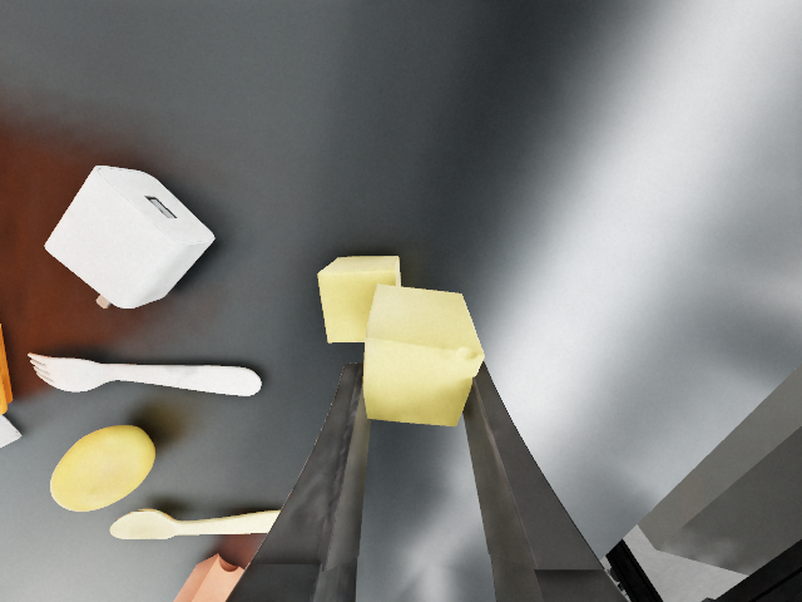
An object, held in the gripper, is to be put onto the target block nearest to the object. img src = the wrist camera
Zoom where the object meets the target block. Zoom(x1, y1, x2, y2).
zoom(320, 190, 610, 480)
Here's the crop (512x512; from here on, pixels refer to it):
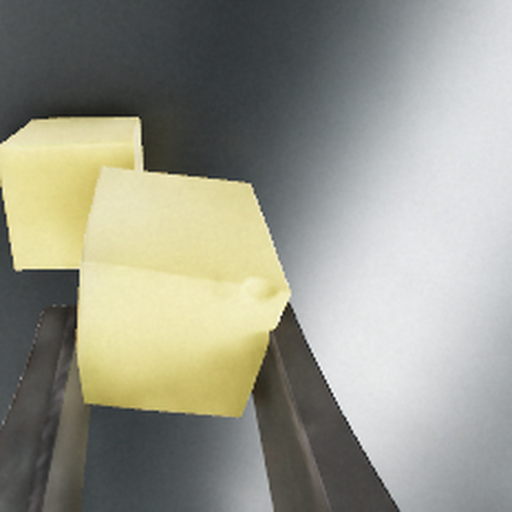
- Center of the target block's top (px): (70, 210)

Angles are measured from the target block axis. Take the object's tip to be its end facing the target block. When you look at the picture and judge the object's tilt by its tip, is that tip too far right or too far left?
The tip is too far left.

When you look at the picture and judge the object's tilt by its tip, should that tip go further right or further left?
The tip should go further right.
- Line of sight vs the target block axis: 24°
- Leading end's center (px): (166, 236)

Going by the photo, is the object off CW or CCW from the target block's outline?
It's off 9° CW.

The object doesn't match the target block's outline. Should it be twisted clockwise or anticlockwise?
anticlockwise
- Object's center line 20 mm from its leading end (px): (168, 295)

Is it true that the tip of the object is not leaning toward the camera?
No

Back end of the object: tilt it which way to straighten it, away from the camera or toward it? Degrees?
Toward the camera, 12°

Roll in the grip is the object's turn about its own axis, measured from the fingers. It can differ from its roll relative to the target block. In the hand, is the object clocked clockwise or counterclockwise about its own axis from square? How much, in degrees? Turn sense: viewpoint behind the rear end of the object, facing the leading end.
10° clockwise
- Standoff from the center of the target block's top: 7.3 mm
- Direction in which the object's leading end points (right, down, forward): [0.02, -0.52, 0.86]
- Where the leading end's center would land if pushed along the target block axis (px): (166, 224)
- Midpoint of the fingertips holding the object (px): (163, 326)
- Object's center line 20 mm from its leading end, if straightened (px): (166, 277)

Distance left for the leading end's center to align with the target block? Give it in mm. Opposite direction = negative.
24.4

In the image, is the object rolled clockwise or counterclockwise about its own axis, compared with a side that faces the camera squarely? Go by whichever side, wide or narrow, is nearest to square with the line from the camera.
Clockwise
